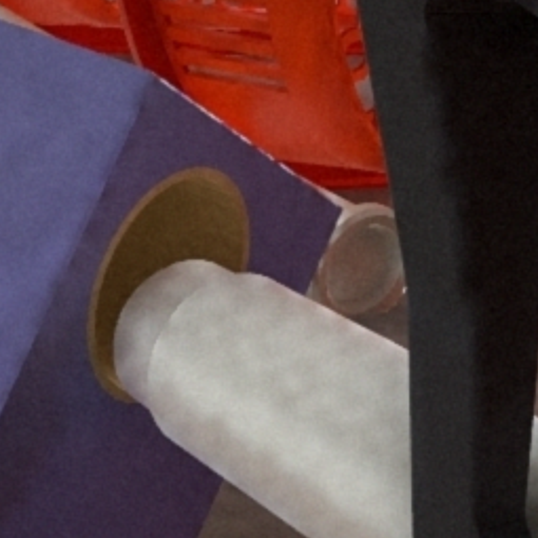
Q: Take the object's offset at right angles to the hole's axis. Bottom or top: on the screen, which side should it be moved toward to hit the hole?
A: top
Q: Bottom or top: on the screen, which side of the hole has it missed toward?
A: bottom
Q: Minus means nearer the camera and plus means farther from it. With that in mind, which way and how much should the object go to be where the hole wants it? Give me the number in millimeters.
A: +1.7 mm
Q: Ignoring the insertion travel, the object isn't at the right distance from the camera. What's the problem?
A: It's too close to the camera.
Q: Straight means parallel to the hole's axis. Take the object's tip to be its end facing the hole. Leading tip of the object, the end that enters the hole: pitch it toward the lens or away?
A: Toward the lens
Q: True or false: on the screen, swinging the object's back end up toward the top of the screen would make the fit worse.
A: False
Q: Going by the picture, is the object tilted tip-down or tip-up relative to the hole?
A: tip-up
